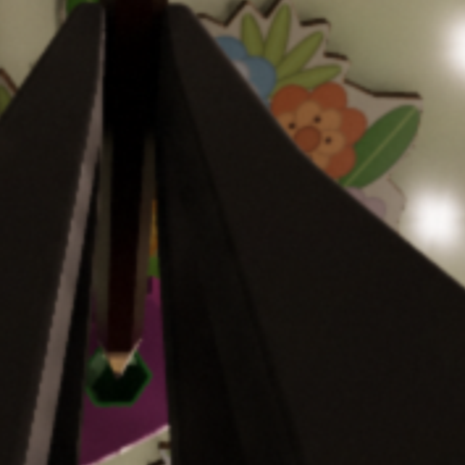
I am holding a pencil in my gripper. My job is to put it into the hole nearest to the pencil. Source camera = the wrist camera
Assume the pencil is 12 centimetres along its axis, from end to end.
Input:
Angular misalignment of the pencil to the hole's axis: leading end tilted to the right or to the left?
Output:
left
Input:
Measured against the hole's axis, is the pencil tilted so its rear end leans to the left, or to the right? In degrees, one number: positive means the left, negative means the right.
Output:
-4
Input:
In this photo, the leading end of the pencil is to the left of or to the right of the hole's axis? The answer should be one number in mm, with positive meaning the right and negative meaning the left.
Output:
0
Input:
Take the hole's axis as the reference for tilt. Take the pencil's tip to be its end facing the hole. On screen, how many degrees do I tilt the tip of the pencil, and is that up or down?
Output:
24°, up
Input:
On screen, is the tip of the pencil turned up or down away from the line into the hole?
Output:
down
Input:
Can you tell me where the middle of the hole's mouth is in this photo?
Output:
[115, 376]
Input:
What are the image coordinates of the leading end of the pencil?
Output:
[117, 378]
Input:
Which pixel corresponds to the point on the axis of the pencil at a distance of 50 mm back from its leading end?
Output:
[125, 192]
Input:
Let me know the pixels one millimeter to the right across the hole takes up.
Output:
5.6
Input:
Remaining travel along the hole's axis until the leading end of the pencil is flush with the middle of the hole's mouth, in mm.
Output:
Unclear from nearly end-on: probably 0 to 3 mm. A side view would settle it.
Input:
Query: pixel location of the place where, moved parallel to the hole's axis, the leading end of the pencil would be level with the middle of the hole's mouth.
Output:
[117, 378]
